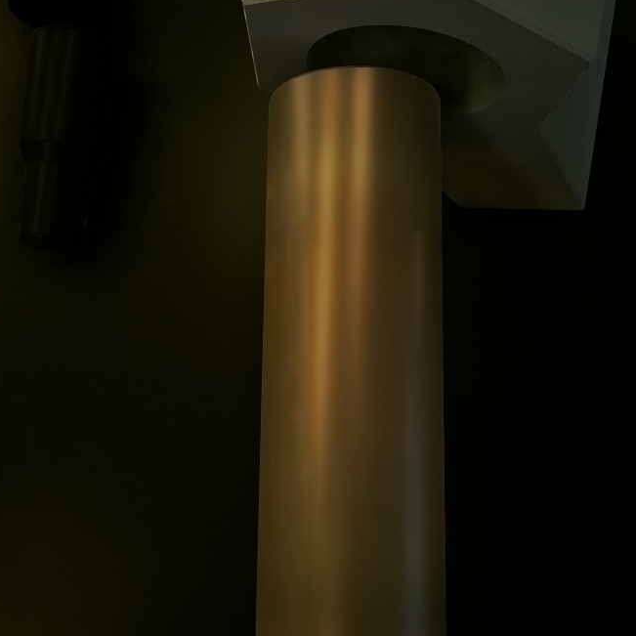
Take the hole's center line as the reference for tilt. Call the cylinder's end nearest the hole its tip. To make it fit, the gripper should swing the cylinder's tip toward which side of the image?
Right
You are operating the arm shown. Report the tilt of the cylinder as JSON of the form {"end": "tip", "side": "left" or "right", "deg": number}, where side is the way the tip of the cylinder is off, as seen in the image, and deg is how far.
{"end": "tip", "side": "left", "deg": 10}
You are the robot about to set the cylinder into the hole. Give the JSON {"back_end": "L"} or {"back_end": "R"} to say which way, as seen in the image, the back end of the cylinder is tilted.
{"back_end": "R"}
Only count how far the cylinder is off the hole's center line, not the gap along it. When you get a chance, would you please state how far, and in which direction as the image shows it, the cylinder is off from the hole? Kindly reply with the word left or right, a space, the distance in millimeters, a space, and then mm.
left 5.6 mm
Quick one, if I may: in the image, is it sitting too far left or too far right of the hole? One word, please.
left
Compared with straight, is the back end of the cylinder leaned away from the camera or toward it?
Toward the camera
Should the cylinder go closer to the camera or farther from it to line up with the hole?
Closer
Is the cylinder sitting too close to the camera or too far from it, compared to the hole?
Too far
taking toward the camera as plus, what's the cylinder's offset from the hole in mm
-3.4 mm
